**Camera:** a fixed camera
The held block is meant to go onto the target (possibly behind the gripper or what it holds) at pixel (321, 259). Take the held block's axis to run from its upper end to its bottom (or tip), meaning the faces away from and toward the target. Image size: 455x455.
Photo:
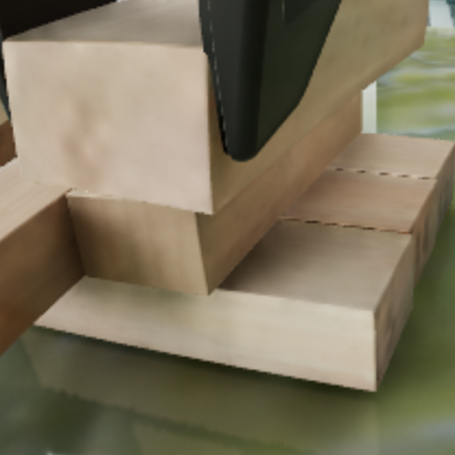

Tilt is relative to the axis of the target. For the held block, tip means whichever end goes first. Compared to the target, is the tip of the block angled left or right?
Left.
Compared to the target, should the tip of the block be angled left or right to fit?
Right.
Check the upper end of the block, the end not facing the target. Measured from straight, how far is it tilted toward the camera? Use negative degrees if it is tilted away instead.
2°
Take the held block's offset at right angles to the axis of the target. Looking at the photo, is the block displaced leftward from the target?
Yes
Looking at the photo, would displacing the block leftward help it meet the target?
No
